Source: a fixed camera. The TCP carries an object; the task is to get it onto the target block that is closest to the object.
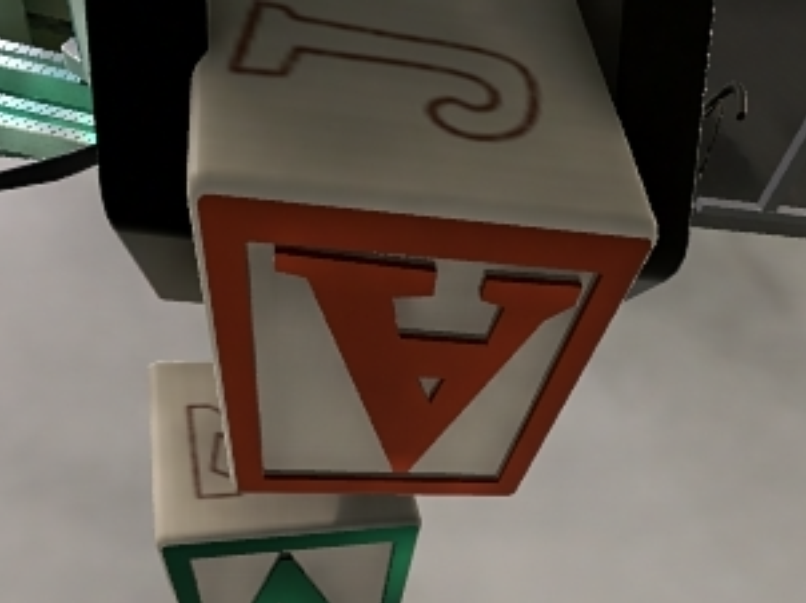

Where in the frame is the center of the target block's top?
(279,435)

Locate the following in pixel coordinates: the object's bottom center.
(369,387)

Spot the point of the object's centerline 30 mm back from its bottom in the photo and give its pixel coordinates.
(418,64)

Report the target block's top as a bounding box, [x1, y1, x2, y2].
[145, 353, 427, 545]

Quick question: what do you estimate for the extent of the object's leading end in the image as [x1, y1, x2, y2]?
[232, 280, 516, 501]

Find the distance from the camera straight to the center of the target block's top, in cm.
8.1 cm

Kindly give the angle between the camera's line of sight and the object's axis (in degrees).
44°

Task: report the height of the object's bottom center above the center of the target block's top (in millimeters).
8 mm

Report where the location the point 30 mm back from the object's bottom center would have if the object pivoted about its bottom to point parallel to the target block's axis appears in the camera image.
(407,35)

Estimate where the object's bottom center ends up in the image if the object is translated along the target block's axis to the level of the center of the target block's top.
(363,441)

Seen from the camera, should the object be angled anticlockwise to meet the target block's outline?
Yes

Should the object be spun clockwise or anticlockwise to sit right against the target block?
anticlockwise

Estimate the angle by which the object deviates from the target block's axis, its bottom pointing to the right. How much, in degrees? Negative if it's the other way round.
-1

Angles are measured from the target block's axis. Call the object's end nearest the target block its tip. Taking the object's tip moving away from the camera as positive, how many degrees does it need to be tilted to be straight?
-8°

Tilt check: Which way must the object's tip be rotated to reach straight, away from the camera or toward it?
The tip must be rotated 8° toward the camera.

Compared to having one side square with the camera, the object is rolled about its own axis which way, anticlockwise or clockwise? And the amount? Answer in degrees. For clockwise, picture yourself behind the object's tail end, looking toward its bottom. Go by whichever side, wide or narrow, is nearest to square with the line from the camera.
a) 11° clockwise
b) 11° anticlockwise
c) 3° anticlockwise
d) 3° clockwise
b

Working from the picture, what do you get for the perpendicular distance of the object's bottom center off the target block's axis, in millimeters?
10 mm
